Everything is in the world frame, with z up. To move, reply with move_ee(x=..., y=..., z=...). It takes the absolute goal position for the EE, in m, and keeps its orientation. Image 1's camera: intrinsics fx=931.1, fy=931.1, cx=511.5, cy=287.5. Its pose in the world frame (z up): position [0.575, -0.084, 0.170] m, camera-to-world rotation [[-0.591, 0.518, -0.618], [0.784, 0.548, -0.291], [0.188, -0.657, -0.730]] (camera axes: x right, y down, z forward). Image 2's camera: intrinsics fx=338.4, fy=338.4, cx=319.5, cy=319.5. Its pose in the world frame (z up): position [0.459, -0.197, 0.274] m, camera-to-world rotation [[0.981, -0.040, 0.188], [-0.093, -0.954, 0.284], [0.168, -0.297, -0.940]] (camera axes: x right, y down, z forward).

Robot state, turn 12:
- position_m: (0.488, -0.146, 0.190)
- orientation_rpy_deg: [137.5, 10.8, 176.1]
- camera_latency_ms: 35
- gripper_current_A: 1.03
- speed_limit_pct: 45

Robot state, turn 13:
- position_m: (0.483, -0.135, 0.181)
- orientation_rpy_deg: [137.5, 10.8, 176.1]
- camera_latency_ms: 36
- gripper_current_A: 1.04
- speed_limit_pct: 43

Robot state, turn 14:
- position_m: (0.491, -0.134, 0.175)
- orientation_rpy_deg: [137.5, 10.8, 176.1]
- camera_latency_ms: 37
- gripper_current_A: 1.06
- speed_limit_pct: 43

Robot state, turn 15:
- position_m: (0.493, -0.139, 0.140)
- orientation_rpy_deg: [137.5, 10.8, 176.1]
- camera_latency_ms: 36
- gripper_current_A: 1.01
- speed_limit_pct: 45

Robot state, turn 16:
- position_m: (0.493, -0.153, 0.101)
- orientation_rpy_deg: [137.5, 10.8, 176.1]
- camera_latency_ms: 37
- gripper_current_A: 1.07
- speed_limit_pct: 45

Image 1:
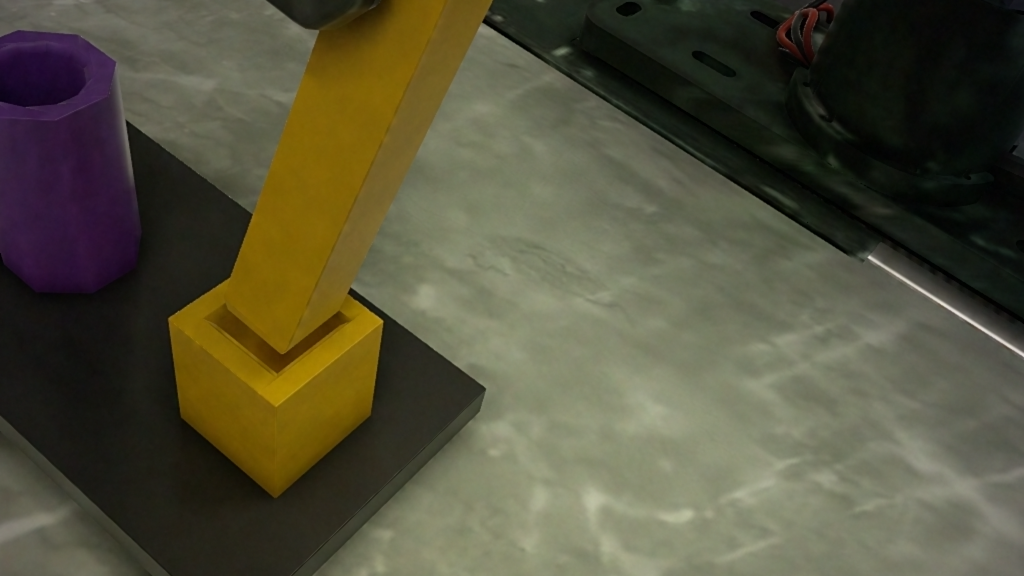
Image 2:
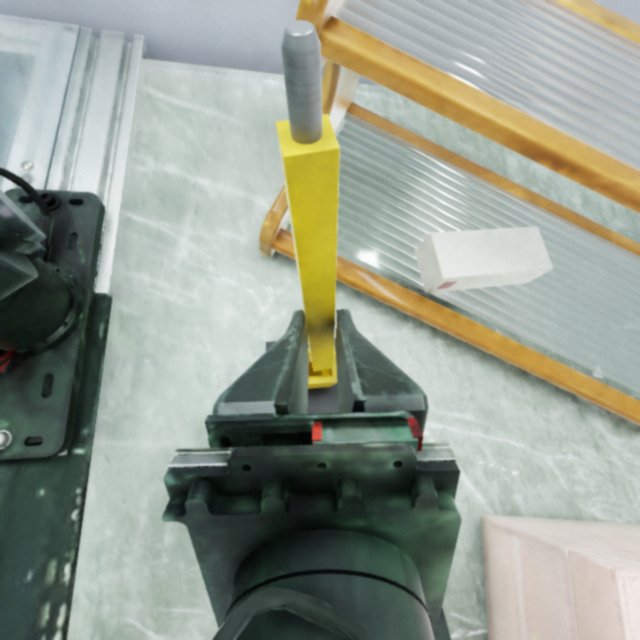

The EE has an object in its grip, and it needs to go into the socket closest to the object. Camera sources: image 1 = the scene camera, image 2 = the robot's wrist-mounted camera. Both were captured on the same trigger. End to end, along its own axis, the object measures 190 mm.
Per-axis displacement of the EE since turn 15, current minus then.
(0.000, -0.014, -0.039)
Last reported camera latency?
37 ms
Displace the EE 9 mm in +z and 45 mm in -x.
move_ee(x=0.448, y=-0.153, z=0.110)
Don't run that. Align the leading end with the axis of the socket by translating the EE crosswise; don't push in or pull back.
move_ee(x=0.491, y=-0.155, z=0.101)
